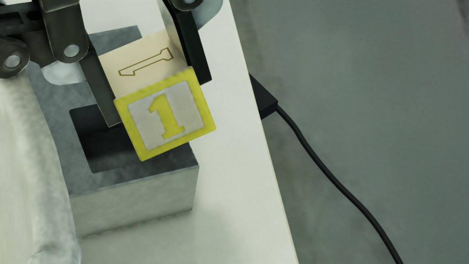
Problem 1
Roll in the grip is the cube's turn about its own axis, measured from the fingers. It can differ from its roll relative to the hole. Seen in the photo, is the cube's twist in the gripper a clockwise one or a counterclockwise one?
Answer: It's a clockwise twist.
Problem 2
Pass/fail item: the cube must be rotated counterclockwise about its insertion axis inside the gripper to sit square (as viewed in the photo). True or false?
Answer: True
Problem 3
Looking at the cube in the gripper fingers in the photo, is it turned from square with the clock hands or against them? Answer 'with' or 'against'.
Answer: with
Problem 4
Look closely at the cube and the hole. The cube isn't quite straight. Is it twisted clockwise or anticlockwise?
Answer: clockwise
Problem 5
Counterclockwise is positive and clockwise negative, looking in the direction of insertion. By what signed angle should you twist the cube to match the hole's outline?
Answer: +2°
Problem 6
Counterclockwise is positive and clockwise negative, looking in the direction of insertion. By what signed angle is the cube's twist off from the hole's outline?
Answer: -2°
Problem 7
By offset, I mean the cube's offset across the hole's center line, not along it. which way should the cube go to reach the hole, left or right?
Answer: left
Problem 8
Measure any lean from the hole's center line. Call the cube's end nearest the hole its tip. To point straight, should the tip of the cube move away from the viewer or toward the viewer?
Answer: away
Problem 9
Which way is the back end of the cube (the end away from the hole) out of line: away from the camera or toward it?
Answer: Away from the camera
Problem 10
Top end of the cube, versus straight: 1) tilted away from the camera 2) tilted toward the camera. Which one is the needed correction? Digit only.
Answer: 2
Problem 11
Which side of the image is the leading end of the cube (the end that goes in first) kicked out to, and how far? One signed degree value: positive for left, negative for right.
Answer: -23°
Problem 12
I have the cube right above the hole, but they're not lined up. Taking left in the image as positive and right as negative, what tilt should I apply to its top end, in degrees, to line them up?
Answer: -23°
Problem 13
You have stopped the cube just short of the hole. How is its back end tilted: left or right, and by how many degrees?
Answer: Left, 23°
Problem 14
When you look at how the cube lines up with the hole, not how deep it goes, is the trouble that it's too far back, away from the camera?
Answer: No
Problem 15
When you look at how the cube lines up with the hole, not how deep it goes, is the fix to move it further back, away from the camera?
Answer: Yes
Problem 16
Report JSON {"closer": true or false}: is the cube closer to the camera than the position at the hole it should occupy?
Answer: {"closer": true}
